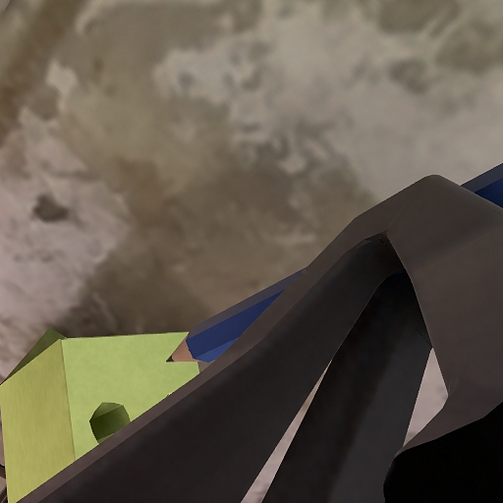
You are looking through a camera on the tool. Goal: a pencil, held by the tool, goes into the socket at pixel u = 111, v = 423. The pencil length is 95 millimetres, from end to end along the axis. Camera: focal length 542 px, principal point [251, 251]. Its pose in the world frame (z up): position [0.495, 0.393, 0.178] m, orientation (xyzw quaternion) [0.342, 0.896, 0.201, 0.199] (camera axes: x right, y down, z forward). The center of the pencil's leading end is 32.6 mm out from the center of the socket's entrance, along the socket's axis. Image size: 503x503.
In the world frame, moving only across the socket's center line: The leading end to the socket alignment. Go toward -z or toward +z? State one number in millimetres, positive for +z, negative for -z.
3.0
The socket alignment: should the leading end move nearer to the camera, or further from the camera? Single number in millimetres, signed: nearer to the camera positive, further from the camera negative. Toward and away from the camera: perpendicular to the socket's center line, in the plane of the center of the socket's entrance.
-0.4
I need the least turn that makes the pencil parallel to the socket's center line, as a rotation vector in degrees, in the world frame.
[1, 5, 3]
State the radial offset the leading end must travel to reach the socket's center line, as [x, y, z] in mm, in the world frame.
[0.7, 6.4, 3.0]
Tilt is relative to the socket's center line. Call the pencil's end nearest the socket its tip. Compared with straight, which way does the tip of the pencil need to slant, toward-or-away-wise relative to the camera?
Away from the camera
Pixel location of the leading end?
[166, 361]
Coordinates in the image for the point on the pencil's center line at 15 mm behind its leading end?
[214, 338]
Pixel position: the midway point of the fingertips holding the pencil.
[416, 224]
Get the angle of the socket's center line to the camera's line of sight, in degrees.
27
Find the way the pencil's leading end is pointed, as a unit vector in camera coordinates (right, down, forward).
[-0.68, 0.41, 0.60]
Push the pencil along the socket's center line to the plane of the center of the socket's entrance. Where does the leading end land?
[98, 397]
